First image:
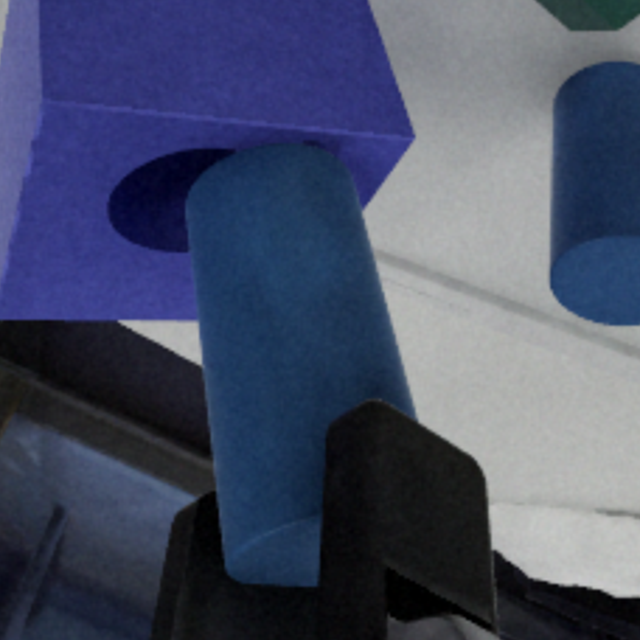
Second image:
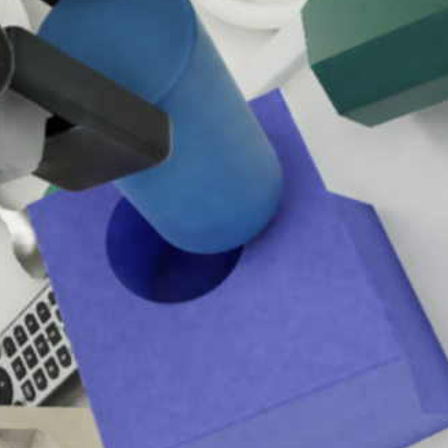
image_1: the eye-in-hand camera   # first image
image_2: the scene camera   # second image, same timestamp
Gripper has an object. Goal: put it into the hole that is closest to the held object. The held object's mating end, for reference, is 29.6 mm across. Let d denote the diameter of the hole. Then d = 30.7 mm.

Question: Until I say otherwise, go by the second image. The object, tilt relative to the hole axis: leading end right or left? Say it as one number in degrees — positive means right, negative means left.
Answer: 3
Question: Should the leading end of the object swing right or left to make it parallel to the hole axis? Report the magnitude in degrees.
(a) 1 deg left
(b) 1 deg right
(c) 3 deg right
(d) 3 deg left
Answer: d
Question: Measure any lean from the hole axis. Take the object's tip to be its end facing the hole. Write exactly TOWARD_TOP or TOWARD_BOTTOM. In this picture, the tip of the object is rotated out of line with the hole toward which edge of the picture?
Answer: TOWARD_BOTTOM
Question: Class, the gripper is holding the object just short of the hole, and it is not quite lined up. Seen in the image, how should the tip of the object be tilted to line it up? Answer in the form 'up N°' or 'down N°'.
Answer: up 2°
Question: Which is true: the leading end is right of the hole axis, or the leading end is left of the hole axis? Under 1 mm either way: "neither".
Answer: Right
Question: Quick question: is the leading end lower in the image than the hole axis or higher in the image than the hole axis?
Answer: Higher
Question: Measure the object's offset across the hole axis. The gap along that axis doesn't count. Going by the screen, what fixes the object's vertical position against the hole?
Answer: Bring it lower
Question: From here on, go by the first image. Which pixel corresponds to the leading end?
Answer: (270, 198)
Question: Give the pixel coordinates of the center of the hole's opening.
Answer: (197, 204)
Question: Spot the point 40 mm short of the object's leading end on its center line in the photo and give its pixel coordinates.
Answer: (311, 412)
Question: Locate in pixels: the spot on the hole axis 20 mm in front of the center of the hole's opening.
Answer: (213, 305)
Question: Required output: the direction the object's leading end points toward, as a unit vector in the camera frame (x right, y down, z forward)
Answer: [-0.16, -0.77, 0.62]
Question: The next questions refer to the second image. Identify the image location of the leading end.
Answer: (213, 189)
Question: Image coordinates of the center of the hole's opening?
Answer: (174, 234)
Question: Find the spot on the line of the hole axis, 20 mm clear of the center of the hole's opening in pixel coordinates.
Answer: (147, 200)
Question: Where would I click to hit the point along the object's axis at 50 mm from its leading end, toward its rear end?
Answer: (131, 74)
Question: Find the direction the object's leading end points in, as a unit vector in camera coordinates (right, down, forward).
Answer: [0.41, 0.35, 0.84]
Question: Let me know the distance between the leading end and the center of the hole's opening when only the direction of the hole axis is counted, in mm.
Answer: 1.6 mm
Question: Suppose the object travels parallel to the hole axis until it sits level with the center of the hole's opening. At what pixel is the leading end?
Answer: (215, 192)
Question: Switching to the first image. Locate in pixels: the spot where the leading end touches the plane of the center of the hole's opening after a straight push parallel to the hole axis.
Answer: (268, 191)
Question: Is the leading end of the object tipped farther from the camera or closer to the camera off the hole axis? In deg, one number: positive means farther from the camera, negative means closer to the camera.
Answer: 3
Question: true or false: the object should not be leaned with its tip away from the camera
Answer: true
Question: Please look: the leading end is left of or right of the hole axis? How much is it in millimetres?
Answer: Right, 12.5 mm
